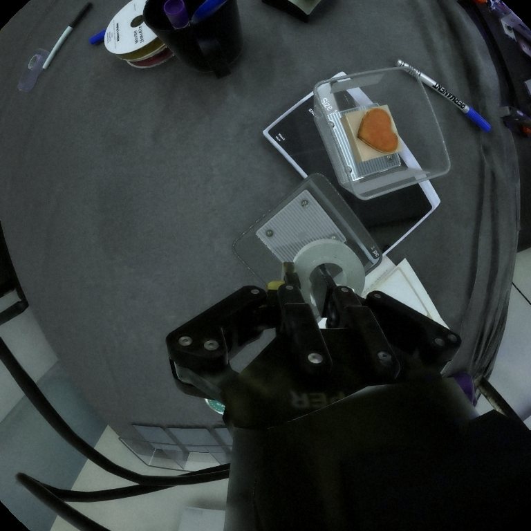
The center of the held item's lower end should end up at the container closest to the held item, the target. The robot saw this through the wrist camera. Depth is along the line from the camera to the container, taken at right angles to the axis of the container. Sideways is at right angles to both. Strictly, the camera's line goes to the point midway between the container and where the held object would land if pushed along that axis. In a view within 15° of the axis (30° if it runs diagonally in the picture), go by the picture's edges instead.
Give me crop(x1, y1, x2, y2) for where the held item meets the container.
crop(190, 160, 460, 430)
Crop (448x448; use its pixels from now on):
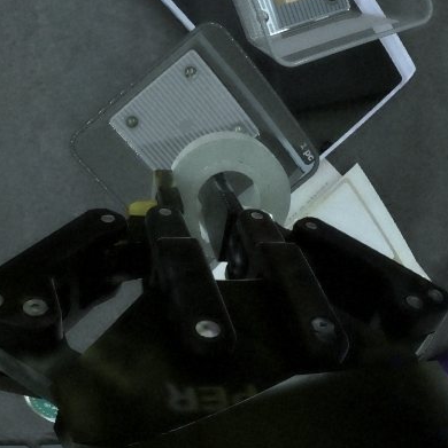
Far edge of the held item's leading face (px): x=248, y=235
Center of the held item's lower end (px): x=225, y=188
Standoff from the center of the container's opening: 21.3 mm

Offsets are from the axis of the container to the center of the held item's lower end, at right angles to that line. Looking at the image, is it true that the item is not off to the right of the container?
No

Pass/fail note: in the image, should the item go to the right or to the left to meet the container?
To the left
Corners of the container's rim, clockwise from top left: x=66, y=145, x=212, y=19, x=322, y=164, x=185, y=270
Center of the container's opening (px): x=200, y=154

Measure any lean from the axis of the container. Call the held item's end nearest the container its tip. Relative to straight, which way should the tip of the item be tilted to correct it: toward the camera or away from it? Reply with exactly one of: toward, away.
toward

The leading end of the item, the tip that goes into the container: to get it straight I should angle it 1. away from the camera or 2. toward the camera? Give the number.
2
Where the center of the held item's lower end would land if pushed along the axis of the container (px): x=217, y=174

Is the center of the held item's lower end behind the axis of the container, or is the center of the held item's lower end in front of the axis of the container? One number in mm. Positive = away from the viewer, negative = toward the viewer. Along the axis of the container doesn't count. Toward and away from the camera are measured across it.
13.6

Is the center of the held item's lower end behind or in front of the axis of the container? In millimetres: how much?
13.6 mm behind

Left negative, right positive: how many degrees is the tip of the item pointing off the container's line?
4.1°

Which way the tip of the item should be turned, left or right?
It should be turned to the left.
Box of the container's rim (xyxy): [66, 19, 322, 270]
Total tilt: 6.5°
